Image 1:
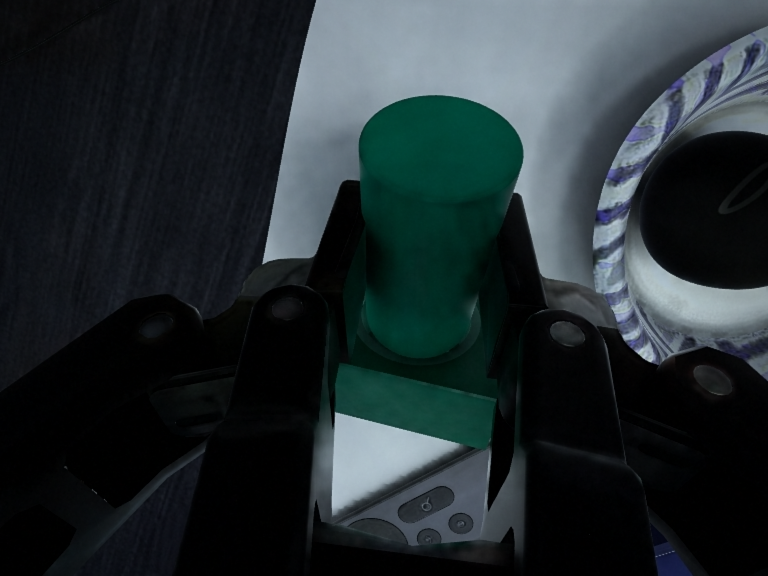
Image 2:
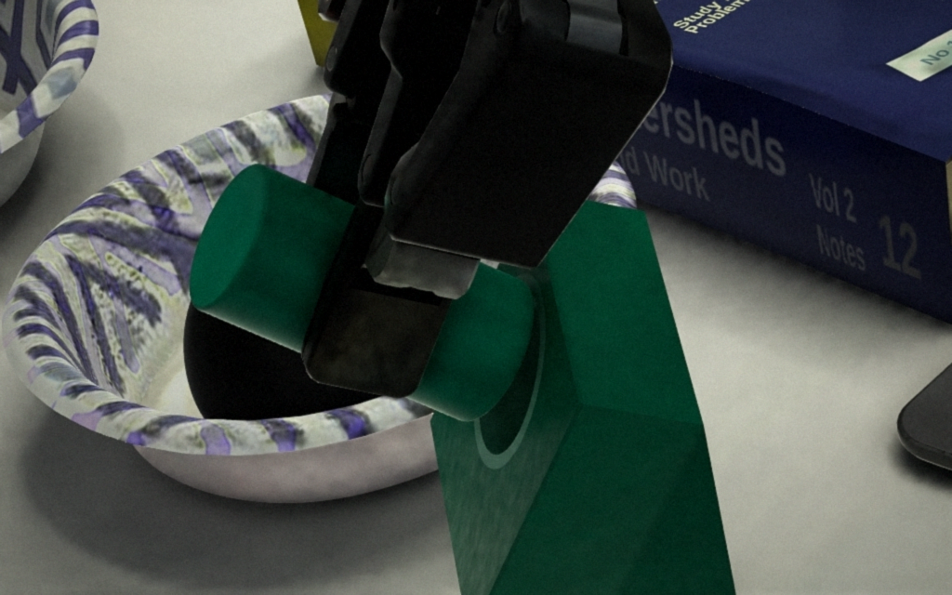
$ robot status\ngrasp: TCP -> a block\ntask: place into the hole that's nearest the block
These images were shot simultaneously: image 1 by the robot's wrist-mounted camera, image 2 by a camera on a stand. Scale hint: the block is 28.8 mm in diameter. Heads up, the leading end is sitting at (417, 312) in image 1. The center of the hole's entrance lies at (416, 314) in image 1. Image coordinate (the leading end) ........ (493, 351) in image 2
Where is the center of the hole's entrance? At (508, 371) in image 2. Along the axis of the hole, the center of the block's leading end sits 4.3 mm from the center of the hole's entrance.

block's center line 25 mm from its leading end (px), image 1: (425, 257)
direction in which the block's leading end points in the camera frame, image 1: [-0.01, 0.56, 0.83]
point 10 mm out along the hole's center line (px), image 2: (459, 362)
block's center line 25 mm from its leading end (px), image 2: (380, 302)
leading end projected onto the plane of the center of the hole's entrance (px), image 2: (514, 355)
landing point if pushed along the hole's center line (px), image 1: (416, 322)

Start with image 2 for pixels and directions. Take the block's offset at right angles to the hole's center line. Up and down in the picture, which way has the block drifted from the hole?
Up

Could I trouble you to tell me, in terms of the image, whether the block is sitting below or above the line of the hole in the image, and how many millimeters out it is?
Above, 3.2 mm

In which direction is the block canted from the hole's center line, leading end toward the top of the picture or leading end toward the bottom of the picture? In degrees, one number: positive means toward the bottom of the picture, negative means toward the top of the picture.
12

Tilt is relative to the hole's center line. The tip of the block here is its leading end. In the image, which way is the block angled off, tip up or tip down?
Tip down

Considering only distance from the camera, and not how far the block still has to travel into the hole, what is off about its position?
It is too close to the camera

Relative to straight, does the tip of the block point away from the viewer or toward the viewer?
away

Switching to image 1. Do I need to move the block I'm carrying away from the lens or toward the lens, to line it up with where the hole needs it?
I need to move it away from the lens.

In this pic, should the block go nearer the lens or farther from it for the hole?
Farther
